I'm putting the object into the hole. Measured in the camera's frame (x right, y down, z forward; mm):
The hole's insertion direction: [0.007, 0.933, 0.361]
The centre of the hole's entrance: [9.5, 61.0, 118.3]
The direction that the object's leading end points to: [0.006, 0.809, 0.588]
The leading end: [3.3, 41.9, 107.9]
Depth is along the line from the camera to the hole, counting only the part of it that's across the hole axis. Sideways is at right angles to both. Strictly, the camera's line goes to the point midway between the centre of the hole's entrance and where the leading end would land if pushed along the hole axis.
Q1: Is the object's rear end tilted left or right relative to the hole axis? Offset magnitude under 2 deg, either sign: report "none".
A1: none

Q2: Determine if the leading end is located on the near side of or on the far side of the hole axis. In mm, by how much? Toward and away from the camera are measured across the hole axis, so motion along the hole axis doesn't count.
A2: near side, 3 mm

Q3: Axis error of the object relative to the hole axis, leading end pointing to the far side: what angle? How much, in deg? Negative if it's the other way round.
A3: 14.8

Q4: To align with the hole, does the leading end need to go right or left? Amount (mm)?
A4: right, 6 mm
